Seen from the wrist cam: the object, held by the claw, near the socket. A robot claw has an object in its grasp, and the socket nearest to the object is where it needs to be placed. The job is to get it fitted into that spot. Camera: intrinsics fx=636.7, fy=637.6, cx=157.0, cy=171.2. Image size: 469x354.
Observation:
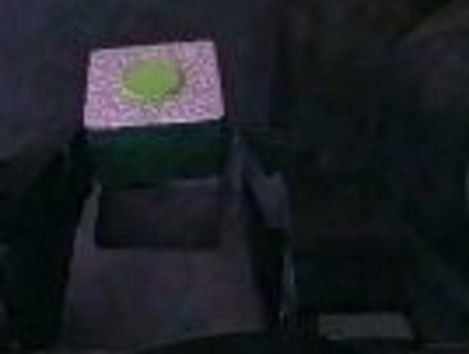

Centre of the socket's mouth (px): [159, 202]
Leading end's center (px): [159, 139]
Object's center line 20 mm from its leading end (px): [153, 84]
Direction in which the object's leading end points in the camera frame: [0.09, 0.73, 0.68]
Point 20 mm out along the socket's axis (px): [157, 157]
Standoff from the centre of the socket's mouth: 30.2 mm
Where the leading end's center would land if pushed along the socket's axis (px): [162, 209]
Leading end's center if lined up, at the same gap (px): [157, 132]
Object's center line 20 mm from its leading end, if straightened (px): [157, 84]
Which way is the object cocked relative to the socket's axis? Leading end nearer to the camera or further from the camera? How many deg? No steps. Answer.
0°
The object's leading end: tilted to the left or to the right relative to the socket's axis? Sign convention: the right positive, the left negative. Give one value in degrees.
3
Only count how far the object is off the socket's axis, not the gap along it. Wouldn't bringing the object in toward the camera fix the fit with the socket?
No
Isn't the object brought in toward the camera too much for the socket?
Yes
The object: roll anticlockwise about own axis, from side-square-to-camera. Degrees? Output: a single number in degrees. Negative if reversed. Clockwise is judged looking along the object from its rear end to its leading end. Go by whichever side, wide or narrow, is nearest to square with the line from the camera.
-3
